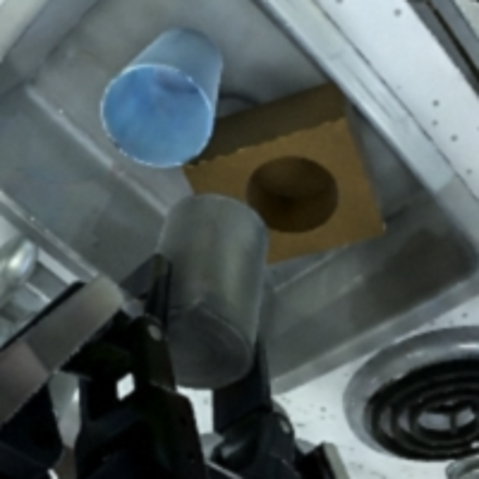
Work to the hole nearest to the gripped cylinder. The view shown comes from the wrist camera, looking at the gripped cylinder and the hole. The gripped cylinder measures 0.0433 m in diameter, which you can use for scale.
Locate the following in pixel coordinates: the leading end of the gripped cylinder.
(215, 236)

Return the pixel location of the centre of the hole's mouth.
(291, 196)

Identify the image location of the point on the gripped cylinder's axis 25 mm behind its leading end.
(206, 278)

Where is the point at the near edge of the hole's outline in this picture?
(299, 156)

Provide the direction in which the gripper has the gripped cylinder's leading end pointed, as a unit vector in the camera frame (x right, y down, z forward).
[0.08, -0.58, 0.81]

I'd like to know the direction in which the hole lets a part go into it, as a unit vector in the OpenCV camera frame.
[0.07, -0.57, 0.82]

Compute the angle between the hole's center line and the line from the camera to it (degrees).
35

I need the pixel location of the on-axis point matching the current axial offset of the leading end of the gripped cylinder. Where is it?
(287, 268)

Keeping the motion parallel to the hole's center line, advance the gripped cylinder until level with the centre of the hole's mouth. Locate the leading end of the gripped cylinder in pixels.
(231, 167)

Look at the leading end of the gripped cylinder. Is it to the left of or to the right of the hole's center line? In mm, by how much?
31 mm left

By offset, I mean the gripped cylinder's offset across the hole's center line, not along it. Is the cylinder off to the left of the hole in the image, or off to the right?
It's off to the left.

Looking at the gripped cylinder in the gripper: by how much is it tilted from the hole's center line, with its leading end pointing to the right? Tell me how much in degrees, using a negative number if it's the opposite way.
0

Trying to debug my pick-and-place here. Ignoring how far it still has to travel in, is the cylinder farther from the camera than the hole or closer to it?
Closer

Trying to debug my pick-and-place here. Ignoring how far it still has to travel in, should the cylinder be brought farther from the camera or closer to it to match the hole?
Farther
